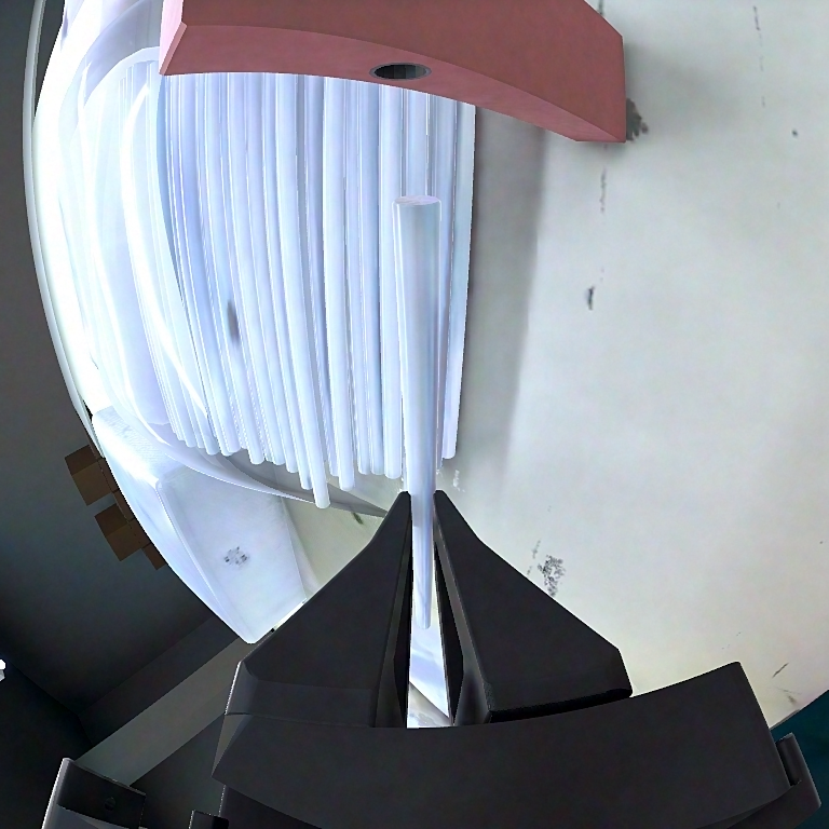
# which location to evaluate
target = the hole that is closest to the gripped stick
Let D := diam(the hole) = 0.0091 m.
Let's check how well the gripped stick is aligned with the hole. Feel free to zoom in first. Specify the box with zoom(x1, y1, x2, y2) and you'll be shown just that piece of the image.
zoom(210, 0, 680, 470)
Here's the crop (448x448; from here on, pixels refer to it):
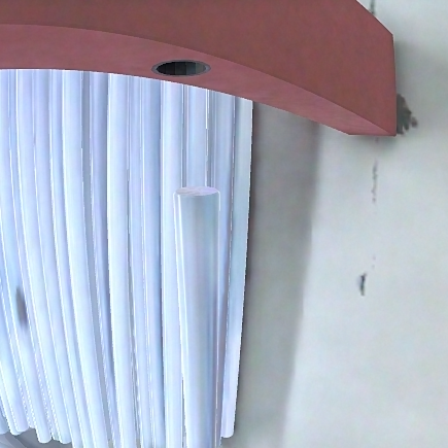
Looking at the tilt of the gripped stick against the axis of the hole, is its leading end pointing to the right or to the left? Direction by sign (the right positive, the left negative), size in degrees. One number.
-1
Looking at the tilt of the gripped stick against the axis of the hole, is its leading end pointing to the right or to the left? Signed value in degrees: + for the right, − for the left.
-1
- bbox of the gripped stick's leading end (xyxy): [173, 185, 219, 196]
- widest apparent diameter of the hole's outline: 49 px
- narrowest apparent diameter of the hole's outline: 14 px
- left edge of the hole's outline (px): (155, 69)
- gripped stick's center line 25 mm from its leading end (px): (199, 314)
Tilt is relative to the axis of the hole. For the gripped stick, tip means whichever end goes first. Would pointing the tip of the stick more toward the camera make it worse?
Yes
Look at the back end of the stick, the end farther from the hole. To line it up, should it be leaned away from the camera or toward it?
Toward it
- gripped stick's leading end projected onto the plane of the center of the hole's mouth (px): (194, 55)
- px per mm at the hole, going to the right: 5.5
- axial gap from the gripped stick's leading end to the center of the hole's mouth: 24.7 mm
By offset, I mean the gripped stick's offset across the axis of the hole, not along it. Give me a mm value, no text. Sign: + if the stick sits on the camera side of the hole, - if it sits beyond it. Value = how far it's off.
7.4
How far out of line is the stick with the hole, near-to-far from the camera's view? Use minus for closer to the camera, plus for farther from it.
-7.4 mm
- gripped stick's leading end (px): (196, 190)
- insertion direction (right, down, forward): [-0.02, -0.87, -0.49]
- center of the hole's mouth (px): (181, 68)
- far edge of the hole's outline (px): (181, 75)
